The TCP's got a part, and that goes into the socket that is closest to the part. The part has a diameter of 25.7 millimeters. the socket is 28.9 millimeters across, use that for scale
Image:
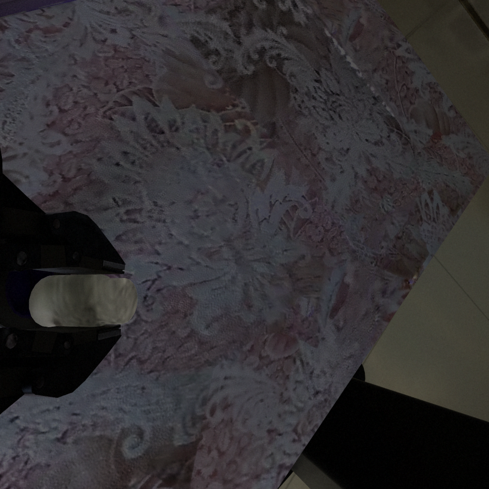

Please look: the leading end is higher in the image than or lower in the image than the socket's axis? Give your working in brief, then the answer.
Leading end at (49, 300), socket at (32, 285)
Gap along the axis ≈ 3.9 mm
Pushed straight in, it lands at (42, 300)
Its miss has a component of 15.5 px down in the image
Scale that way ≈ 2.02 px/mm
Offset = 15.5 / 2.02 = 7.7 mm
So: lower

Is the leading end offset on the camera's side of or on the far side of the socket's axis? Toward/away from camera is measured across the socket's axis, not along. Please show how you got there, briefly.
Leading end at (49, 300), socket at (32, 285)
Gap along the axis ≈ 3.9 mm
Pushed straight in, it lands at (42, 300)
Its miss has a component of 10.3 px away from the camera
Scale that way ≈ 1.51 px/mm
Offset = 10.3 / 1.51 = 6.8 mm
So: far side

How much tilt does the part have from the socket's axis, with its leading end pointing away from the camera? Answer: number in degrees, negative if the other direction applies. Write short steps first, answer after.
Leading end at (49, 300)
30 mm back along its center line: (101, 300)
If it were straight, that would be at (105, 298)
The difference has a component of 3.8 px towards the camera
At about 1.11 px/mm, that's 3.8 / 1.11 = 3.4 mm
Its back end leans asin(3.4 / 30) = 7° that way, so its leading end points away from the camera
So: 7

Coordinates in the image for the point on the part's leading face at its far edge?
(68, 299)
